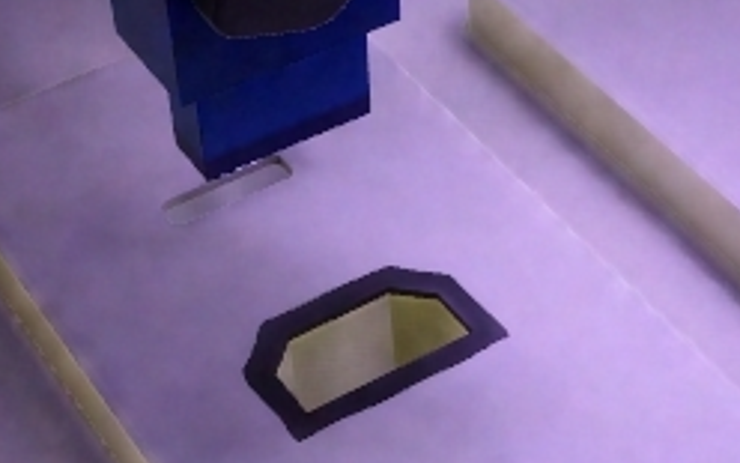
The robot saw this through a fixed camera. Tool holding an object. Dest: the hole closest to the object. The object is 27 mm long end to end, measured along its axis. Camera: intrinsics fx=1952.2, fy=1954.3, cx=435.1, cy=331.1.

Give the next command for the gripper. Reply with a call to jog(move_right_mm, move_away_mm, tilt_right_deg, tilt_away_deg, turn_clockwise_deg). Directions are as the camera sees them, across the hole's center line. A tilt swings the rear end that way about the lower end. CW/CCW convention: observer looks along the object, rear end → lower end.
jog(6.3, -3.0, -2, 1, 0)
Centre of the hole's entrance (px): (364,340)
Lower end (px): (268,121)
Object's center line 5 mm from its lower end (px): (263,76)
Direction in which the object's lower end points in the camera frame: [0.02, 0.70, 0.72]
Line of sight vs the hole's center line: 44 deg
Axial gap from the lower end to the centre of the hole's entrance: 25 mm
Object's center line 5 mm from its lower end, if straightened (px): (262,76)
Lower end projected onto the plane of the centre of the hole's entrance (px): (297,326)
